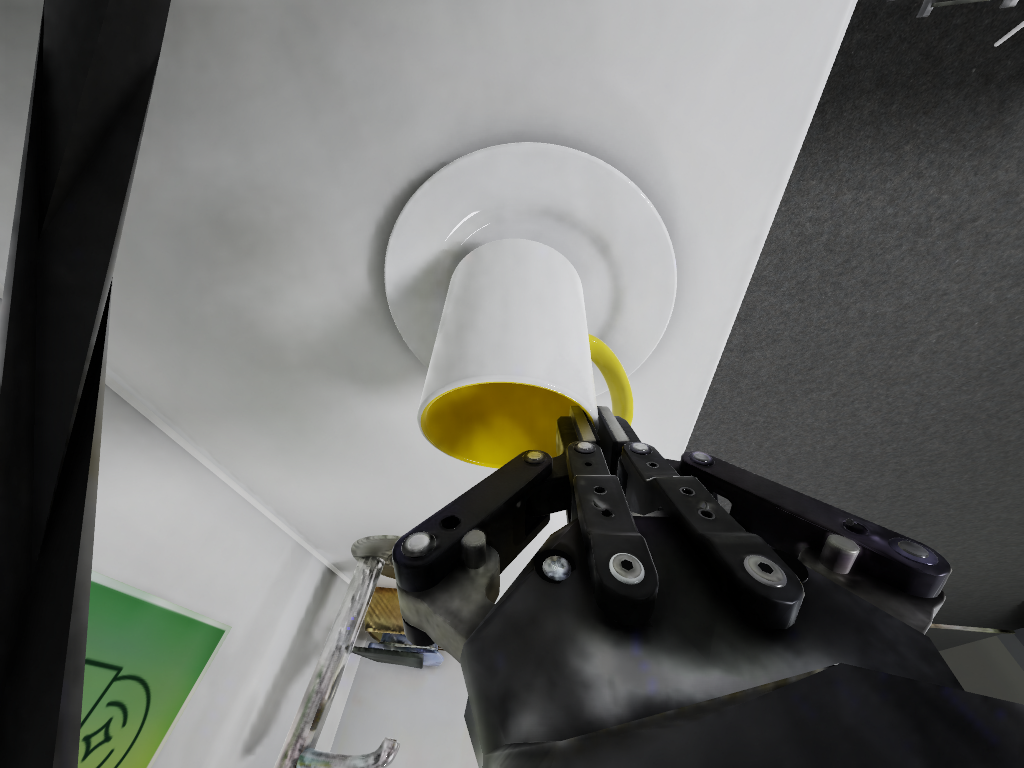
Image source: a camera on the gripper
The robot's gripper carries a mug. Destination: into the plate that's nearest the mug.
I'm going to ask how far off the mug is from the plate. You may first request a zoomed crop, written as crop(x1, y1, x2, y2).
crop(230, 0, 850, 620)
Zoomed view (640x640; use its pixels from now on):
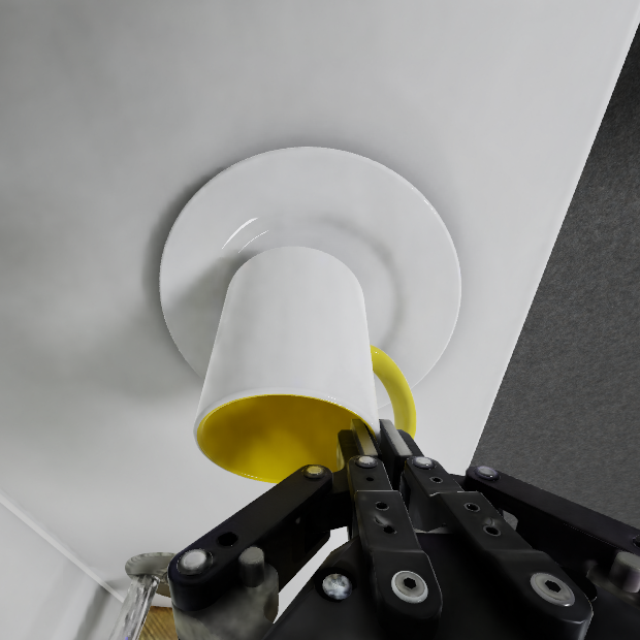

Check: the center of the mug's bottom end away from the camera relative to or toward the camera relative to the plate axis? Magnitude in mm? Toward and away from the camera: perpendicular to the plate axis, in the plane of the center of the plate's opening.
14 mm toward

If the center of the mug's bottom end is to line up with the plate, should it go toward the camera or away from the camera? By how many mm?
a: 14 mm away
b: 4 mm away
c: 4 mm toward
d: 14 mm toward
a

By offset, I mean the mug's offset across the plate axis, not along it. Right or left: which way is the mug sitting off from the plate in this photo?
left

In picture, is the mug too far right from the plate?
No

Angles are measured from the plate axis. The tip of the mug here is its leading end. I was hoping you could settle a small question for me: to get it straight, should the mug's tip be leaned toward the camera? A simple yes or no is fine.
No

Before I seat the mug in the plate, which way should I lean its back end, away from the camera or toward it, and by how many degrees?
Toward the camera, by 9.2 degrees.

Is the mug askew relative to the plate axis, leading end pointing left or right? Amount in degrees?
3.7° left

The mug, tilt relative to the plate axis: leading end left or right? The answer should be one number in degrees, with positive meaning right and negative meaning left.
-3.7
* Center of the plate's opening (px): (304, 323)
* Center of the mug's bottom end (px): (294, 308)
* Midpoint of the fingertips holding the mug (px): (367, 439)
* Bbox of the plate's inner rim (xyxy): [166, 160, 452, 419]
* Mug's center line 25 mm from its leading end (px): (293, 336)
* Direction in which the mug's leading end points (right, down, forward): [0.05, -0.79, 0.61]
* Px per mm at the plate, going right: 1.5
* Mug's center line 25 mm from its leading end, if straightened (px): (291, 330)
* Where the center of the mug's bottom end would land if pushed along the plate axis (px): (295, 302)
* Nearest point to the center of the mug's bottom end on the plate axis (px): (304, 329)
